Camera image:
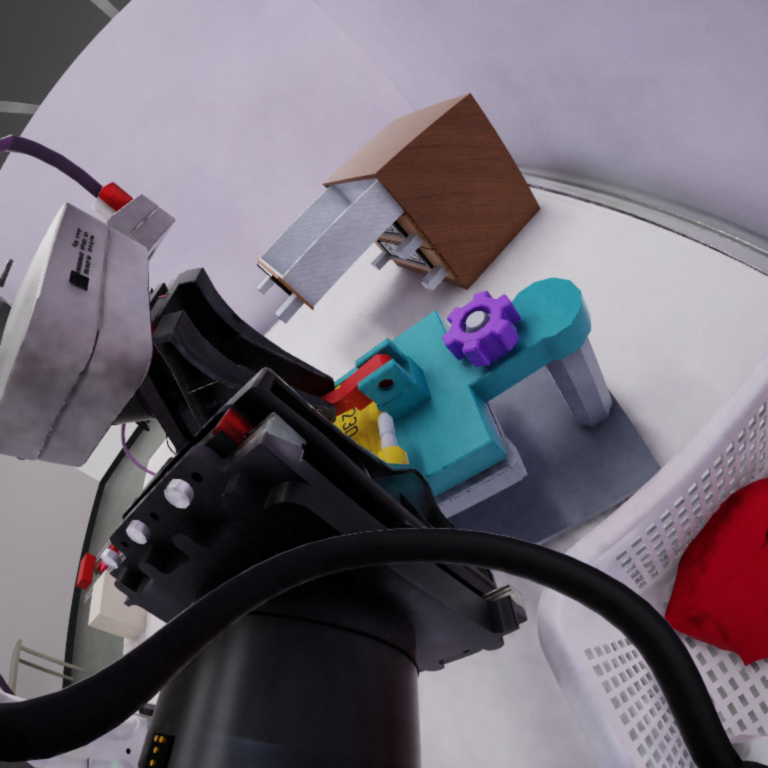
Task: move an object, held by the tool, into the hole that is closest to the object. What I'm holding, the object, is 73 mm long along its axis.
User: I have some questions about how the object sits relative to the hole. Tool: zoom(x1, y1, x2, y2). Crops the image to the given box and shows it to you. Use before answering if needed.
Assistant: zoom(320, 340, 450, 470)
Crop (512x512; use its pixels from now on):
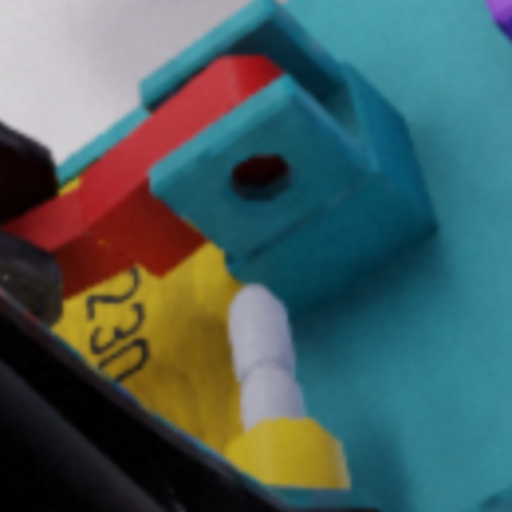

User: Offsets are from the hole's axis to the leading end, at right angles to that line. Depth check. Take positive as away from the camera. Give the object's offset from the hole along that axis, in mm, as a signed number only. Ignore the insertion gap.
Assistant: +4.7

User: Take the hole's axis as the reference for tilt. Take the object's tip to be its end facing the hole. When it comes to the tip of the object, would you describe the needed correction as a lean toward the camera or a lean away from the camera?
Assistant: Toward

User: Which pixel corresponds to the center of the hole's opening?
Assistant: [262, 183]

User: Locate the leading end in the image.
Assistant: [253, 297]

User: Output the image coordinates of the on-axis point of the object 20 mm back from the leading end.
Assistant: [269, 387]

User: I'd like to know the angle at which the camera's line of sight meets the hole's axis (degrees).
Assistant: 43°

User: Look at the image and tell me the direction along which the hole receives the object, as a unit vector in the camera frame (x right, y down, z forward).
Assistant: [-0.12, -0.67, 0.73]

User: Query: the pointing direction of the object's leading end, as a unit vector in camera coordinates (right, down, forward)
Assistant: [-0.11, -0.55, 0.83]

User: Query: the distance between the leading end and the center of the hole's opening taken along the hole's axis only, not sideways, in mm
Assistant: 18.9 mm

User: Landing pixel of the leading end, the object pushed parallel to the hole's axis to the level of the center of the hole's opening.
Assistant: [238, 209]

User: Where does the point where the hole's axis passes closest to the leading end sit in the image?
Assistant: [278, 271]

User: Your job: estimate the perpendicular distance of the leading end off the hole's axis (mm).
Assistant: 6.4 mm
